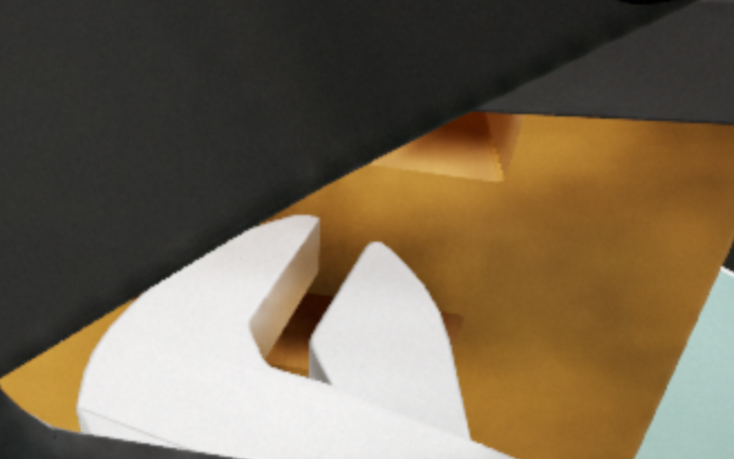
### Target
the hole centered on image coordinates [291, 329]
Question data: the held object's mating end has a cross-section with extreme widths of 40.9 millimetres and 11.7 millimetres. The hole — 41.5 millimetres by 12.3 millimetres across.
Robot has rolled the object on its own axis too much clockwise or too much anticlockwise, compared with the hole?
anticlockwise

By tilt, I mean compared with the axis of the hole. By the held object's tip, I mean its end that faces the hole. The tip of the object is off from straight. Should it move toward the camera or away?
away

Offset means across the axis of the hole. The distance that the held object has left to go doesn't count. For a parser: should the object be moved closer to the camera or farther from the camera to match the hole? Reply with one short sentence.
It should be moved farther from the camera.

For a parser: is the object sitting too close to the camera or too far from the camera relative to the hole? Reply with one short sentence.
It is too close to the camera.

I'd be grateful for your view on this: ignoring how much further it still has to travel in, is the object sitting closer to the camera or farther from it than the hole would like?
closer
